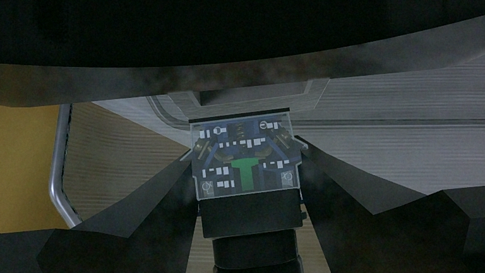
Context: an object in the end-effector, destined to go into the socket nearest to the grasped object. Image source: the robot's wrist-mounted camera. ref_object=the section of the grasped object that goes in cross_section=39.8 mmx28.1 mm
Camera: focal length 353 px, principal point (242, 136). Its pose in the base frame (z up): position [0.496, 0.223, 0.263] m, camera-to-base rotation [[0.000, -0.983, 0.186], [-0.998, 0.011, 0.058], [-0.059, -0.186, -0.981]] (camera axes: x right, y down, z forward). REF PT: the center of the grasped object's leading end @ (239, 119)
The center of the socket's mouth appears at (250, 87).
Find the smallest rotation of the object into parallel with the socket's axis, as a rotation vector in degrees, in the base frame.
[-1, 6, 0]
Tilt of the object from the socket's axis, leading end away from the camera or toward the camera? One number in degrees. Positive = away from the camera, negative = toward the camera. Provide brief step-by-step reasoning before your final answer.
Leading end at (239, 119)
50 mm back along its center line: (257, 266)
If it were straight, that would be at (256, 270)
The difference has a component of 2.7 px away from the camera
At about 0.54 px/mm, that's 2.7 / 0.54 = 5.0 mm
Its back end leans asin(5.0 / 50) = 6° that way, so its leading end points toward the camera
So: -6
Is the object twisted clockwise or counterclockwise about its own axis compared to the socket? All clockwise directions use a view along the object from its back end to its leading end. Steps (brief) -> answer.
Across its leading end, its midline runs from (194, 125) to (284, 114)
Matched to the socket, that would run from (195, 125) to (284, 114)
So it's rolled about 2° clockwise
So: clockwise
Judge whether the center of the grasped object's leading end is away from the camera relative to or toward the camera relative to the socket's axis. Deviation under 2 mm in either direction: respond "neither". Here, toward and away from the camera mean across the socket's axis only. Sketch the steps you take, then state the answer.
Leading end at (239, 119), socket at (250, 87)
Gap along the axis ≈ 13.8 mm
Pushed straight in, it lands at (235, 82)
Its miss has a component of 7.4 px toward the camera
Scale that way ≈ 0.91 px/mm
Offset = 7.4 / 0.91 = 8.1 mm
So: toward
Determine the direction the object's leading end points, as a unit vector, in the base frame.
[0.99, 0.11, 0.10]
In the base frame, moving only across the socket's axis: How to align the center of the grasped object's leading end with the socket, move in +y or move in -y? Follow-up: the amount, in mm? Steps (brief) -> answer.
Move right ≈ 5.3 mm, along [0.11, -0.99, -0.02]
Move away from the camera ≈ 8.2 mm, along [0.00, 0.02, -1.00]
y: 5.3 × -0.99 + 8.2 × 0.02 = -5.1 mm
So: -y, 5.1 mm
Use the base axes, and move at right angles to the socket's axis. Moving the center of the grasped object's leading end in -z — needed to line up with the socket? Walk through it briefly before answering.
Move right ≈ 5.3 mm, along [0.11, -0.99, -0.02]
Move away from the camera ≈ 8.2 mm, along [0.00, 0.02, -1.00]
z: 5.3 × -0.02 + 8.2 × -1.0 = -8.3 mm
So: yes
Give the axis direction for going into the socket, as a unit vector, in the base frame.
[0.99, 0.11, 0.00]
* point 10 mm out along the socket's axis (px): (253, 113)
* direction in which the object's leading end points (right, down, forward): [-0.12, -0.99, 0.09]
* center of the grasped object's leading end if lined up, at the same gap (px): (255, 123)
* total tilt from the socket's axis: 6°
